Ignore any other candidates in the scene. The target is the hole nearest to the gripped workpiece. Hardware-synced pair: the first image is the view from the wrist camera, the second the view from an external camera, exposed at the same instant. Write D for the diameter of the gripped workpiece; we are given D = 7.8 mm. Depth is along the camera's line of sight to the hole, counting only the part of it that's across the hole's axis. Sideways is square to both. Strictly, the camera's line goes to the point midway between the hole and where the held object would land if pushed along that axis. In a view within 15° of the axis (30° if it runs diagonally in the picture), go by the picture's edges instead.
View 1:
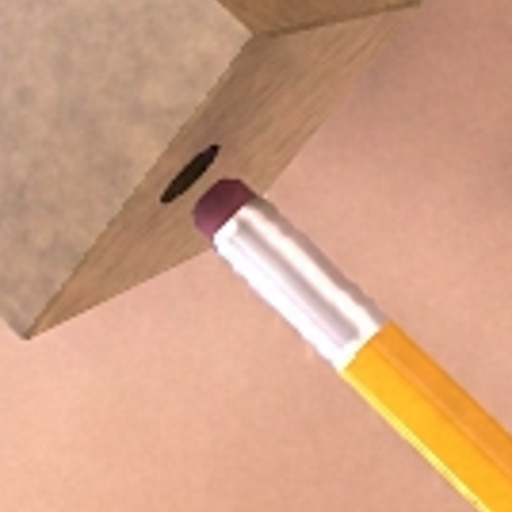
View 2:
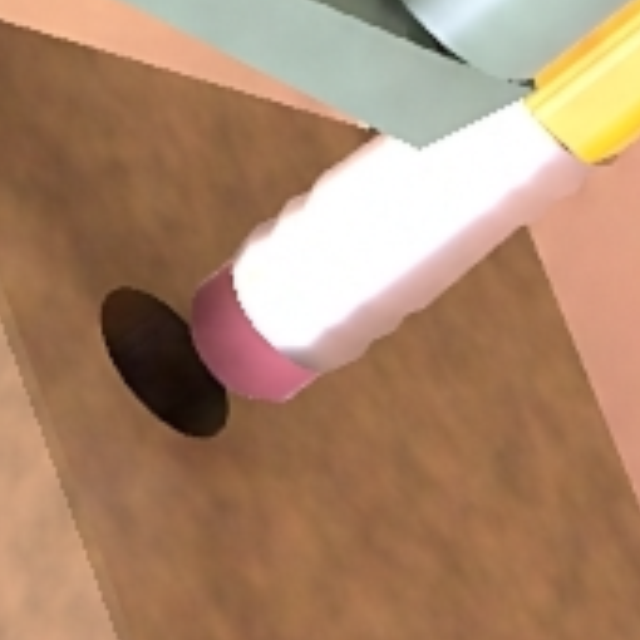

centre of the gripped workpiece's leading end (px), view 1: (209, 195)
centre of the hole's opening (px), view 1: (190, 174)
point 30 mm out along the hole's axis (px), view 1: (404, 386)
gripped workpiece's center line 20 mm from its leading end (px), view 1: (350, 332)
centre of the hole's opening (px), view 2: (164, 362)
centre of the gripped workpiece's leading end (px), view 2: (227, 354)
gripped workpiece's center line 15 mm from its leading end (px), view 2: (454, 178)
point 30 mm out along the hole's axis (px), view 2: (622, 10)
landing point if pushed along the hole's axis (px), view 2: (190, 383)
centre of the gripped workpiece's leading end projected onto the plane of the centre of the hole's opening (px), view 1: (192, 178)

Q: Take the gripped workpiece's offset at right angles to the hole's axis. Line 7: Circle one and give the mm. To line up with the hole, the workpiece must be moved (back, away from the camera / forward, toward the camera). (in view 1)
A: Forward, toward the camera, 1.7 mm
